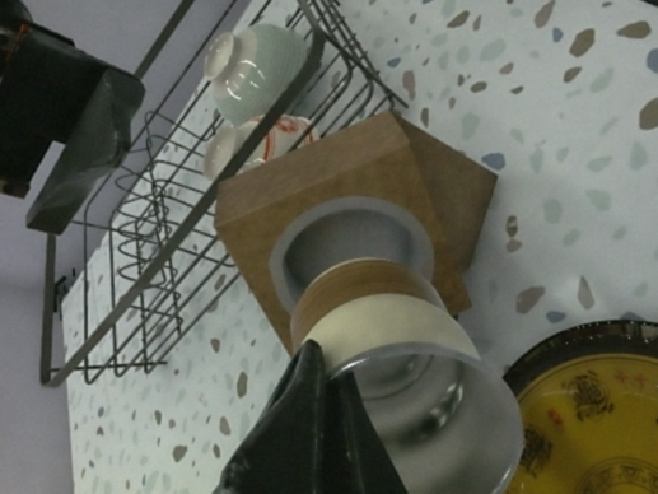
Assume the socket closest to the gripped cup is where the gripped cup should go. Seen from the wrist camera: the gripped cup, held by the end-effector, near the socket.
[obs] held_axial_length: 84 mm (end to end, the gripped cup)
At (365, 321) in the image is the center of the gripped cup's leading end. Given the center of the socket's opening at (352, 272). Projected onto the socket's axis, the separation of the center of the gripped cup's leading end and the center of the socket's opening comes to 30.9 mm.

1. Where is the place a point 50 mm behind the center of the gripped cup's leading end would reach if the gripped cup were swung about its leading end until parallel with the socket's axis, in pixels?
(387, 403)
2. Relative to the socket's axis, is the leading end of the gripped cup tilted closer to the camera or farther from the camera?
Farther
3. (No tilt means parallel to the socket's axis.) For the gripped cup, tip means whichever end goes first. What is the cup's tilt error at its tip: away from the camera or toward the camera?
The tip is off by 8° away from the camera.
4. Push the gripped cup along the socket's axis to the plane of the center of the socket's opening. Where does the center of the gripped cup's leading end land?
(354, 283)
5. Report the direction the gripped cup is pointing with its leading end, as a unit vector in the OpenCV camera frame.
[-0.10, -0.29, 0.95]
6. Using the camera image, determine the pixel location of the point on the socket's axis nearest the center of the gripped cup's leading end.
(362, 309)
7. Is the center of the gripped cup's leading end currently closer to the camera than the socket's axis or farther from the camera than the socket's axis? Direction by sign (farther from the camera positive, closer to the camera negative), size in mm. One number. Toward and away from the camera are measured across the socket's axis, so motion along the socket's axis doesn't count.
6.7
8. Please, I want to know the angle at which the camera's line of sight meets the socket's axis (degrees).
34°
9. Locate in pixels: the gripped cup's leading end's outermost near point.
(348, 259)
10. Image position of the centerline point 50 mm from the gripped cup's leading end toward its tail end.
(386, 388)
